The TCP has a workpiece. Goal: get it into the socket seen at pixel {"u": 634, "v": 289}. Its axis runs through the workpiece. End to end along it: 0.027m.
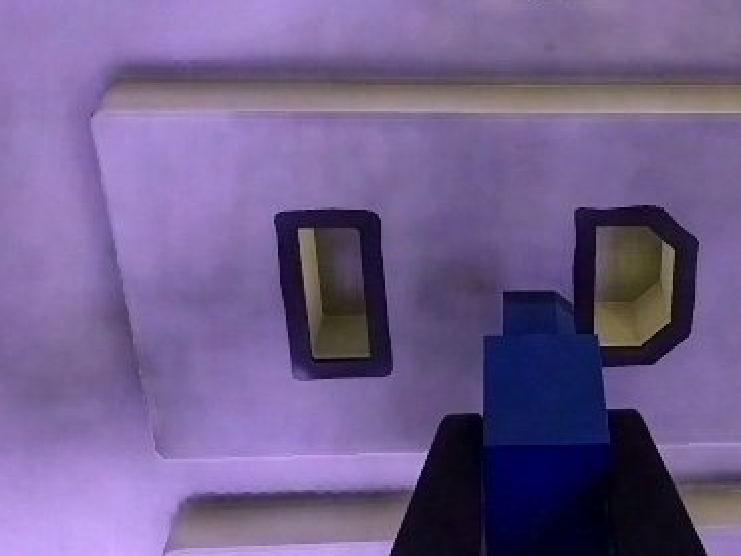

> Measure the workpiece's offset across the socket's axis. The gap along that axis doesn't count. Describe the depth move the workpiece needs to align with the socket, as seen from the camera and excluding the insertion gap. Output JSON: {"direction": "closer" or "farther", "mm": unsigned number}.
{"direction": "farther", "mm": 0.9}
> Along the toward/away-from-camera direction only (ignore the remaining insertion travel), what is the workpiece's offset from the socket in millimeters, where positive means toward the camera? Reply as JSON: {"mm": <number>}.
{"mm": 0.9}
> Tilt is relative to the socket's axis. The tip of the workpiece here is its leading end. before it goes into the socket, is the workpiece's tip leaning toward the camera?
yes
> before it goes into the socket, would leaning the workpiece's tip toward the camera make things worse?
yes
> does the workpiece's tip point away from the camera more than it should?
no
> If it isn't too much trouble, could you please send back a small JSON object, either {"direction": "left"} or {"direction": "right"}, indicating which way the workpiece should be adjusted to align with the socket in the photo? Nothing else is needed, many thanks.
{"direction": "right"}
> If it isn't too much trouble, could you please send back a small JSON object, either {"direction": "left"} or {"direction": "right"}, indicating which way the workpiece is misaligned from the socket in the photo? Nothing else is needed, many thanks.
{"direction": "left"}
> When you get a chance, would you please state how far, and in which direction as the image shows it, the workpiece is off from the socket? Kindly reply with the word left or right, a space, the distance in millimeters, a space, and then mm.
left 12.4 mm
